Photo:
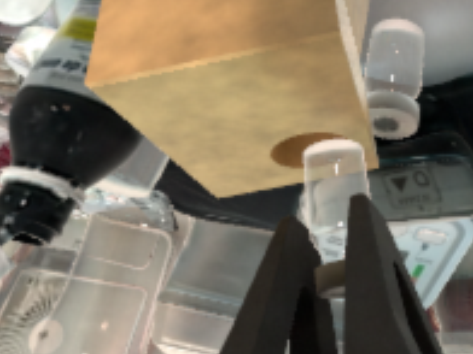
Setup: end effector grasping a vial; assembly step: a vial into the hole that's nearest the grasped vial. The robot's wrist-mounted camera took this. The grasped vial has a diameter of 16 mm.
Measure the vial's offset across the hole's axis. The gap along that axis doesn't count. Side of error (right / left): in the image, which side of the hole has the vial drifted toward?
Right

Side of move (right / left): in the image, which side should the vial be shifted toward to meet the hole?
Left

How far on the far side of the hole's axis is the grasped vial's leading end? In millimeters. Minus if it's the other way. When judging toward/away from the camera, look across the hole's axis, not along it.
+1.6

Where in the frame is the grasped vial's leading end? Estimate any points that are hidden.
(333, 153)

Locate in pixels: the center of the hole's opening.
(311, 151)

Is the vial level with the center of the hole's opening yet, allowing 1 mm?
yes

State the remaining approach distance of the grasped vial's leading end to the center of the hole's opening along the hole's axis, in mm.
0.5 mm

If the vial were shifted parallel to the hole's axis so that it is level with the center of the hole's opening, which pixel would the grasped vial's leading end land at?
(332, 151)

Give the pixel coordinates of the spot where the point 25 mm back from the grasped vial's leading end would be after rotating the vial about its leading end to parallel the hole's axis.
(345, 250)
